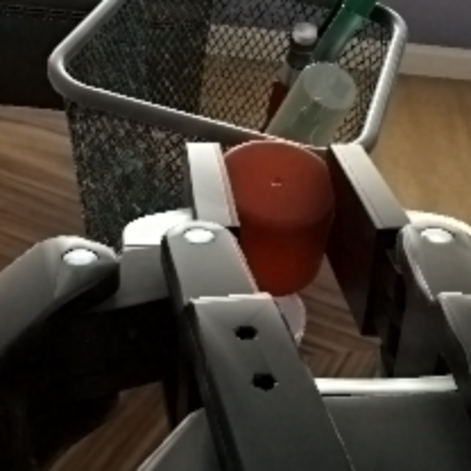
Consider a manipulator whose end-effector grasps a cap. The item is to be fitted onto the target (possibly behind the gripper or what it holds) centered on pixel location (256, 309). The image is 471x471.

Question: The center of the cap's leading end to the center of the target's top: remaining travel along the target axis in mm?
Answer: 19.2 mm

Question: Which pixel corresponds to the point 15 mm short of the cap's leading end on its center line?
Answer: (271, 203)

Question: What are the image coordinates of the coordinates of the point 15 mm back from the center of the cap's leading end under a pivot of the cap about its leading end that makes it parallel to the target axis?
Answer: (273, 198)

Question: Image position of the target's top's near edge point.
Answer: (247, 347)

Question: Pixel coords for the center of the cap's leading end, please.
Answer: (262, 249)

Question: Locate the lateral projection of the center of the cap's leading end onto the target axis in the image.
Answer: (270, 251)

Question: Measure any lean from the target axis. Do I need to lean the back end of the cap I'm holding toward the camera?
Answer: No.

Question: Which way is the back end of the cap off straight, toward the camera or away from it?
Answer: Toward the camera, by 6.1°.

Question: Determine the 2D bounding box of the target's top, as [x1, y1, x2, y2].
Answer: [206, 272, 306, 349]

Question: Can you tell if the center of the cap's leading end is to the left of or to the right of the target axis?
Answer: Left

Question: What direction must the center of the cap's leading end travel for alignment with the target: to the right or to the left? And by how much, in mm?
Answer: 1.8 mm right
